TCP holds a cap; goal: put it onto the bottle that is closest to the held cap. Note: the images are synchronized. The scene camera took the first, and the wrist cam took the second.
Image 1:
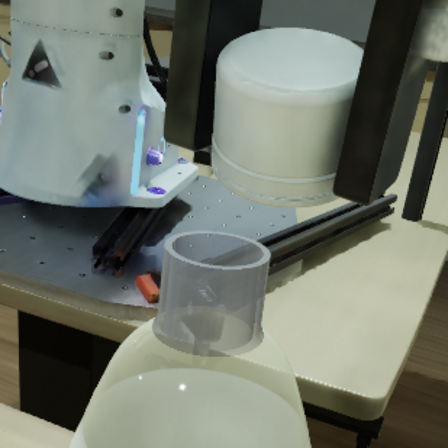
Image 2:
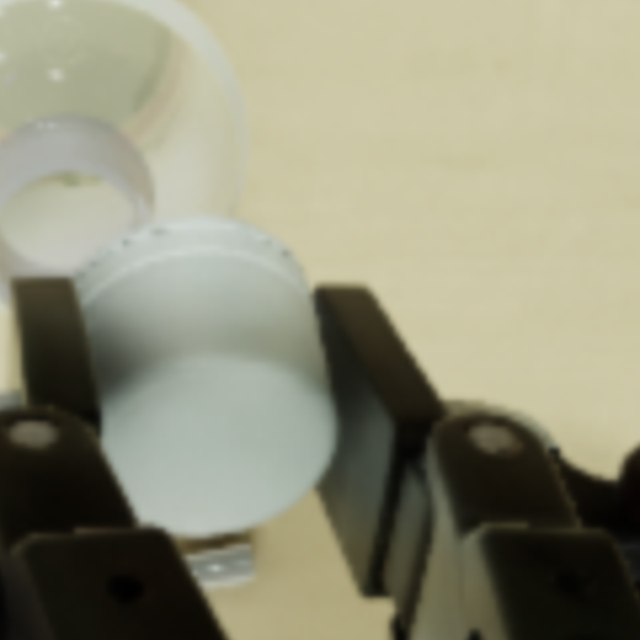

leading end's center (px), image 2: (183,313)
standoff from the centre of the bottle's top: 22.9 mm

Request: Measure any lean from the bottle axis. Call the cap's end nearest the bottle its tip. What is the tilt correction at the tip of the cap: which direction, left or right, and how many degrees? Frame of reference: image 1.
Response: Left, 5°

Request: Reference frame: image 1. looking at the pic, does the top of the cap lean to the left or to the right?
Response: left
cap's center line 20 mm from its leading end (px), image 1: (294,74)
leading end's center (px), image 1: (287,165)

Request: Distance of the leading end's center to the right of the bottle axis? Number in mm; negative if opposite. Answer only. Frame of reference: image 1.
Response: 12.6

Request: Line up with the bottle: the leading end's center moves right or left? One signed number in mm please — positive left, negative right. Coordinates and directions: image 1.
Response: 12.6
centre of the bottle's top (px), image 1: (218,248)
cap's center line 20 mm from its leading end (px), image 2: (204,428)
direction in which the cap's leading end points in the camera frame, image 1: [-0.04, 0.70, 0.71]

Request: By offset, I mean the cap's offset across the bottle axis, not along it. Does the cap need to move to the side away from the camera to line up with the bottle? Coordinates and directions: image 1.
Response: Yes
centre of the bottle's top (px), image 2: (69,247)
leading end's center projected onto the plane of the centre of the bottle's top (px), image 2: (169,258)
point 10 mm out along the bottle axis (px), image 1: (223,207)
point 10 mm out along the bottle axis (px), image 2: (69,269)
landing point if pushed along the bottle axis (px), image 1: (271,265)

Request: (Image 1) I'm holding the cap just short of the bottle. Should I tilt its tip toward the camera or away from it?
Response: Toward the camera.

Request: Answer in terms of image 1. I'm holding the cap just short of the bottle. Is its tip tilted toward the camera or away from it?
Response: Away from the camera.

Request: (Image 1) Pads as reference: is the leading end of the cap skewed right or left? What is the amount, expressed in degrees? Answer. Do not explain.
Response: 0°
